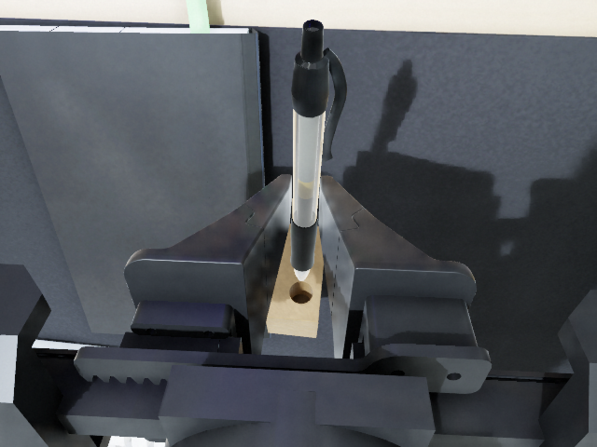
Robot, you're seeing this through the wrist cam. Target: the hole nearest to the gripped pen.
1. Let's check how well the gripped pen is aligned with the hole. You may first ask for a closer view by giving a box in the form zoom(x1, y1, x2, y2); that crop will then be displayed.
zoom(250, 230, 350, 330)
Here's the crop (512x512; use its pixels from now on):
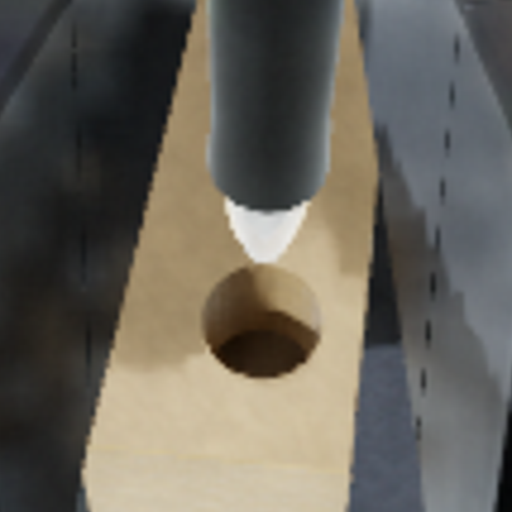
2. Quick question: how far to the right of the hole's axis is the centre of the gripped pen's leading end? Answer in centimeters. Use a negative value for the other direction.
0.00
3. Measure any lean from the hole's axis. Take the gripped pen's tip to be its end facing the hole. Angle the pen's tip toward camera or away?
away
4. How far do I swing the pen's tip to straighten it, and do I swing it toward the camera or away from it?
5°, away from the camera
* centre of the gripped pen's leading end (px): (264, 246)
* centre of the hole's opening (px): (262, 321)
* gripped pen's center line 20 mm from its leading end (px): (268, 148)
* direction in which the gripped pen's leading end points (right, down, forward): [-0.02, 0.55, 0.84]
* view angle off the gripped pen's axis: 27°
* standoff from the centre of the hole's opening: 2.12 cm
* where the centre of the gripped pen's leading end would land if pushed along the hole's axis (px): (262, 320)
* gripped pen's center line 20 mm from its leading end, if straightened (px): (266, 164)
